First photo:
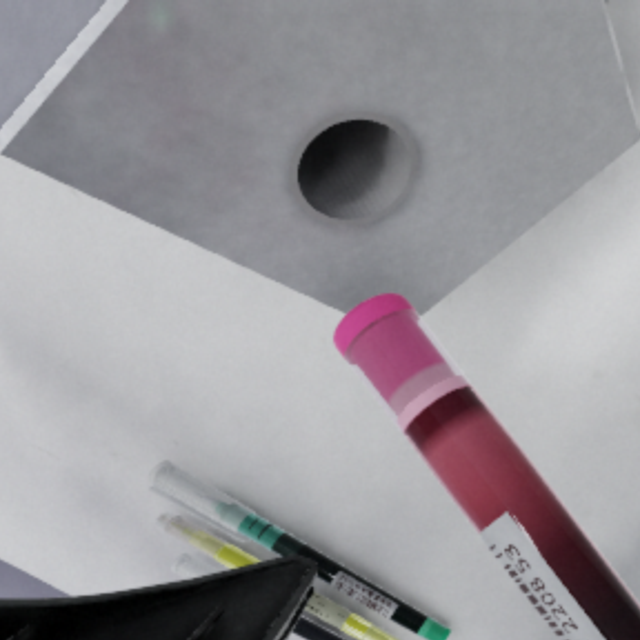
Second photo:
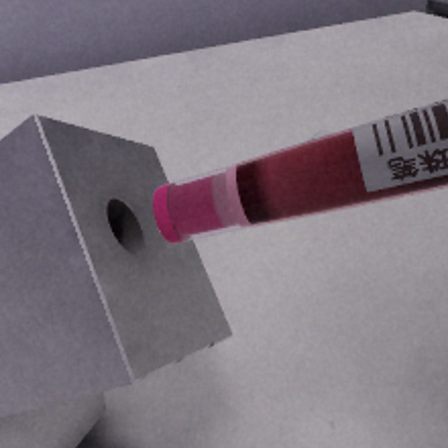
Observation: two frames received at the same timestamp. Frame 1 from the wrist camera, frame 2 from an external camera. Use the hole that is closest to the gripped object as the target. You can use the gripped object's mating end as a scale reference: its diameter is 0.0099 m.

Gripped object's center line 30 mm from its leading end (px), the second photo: (390, 158)
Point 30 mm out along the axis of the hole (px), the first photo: (496, 411)
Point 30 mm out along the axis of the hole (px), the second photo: (287, 145)
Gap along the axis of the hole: 11 mm

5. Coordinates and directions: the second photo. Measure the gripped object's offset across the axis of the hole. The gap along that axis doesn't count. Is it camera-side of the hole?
Yes.

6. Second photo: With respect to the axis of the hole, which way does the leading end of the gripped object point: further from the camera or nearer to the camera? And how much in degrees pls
Nearer, 1.1 degrees

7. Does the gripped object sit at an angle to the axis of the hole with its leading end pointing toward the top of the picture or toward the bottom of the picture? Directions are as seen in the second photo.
Up

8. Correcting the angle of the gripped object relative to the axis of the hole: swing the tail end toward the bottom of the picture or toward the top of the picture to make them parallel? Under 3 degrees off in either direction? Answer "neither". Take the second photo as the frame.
Up
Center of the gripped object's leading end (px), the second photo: (163, 215)
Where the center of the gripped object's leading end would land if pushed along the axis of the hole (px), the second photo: (109, 242)
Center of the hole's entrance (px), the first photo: (357, 173)
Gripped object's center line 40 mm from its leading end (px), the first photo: (579, 593)
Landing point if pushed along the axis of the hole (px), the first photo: (322, 239)
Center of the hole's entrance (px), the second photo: (126, 226)
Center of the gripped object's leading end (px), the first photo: (368, 319)
